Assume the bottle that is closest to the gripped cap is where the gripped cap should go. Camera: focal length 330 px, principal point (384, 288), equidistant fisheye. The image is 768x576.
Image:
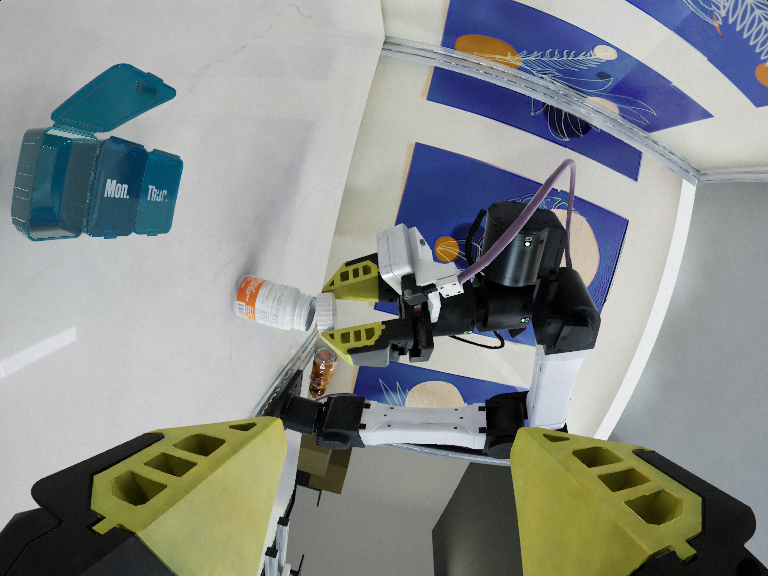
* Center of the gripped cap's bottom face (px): (319, 314)
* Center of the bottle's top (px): (311, 314)
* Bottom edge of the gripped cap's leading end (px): (320, 336)
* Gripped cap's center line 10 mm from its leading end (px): (329, 314)
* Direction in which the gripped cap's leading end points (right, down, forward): [-1.00, 0.07, -0.03]
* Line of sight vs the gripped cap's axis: 80°
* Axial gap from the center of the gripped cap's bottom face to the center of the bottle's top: 8.1 mm
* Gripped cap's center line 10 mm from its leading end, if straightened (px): (329, 317)
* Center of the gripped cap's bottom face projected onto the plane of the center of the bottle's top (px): (311, 312)

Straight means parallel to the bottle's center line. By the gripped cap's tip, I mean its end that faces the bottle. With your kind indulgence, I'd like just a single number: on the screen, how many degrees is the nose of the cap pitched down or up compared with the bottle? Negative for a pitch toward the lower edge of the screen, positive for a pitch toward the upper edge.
-18°

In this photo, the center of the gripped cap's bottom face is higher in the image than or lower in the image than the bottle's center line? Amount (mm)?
Higher, 1.3 mm

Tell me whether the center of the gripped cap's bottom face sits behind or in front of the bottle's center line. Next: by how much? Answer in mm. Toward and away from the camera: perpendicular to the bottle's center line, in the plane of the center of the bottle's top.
Hard to tell from this view: probably between 12.0 mm in front and 9.0 mm behind. A closer look or another angle would help.
